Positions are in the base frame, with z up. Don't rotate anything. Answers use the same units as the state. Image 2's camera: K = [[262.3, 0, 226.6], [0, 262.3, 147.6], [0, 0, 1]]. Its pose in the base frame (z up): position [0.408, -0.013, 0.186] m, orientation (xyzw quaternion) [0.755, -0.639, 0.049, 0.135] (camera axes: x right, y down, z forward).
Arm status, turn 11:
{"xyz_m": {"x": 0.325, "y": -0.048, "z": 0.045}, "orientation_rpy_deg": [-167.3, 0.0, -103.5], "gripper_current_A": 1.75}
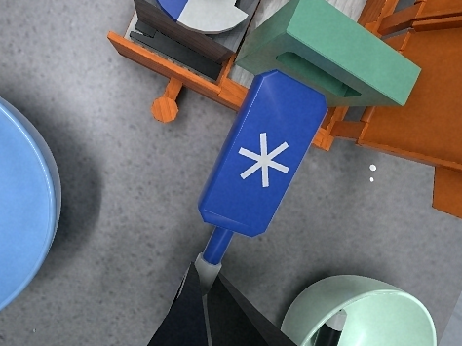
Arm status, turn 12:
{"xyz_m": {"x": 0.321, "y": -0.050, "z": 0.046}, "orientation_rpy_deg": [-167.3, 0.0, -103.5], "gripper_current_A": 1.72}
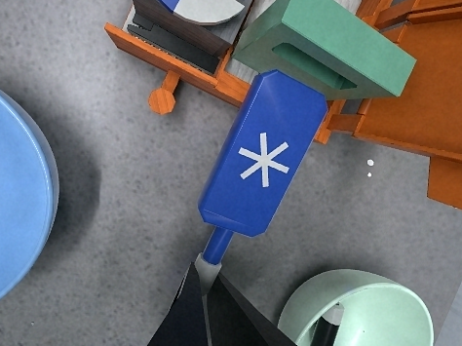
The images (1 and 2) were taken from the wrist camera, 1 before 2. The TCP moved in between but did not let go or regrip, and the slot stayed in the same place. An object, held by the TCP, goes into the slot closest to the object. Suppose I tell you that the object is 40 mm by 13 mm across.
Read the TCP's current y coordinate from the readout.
-0.050
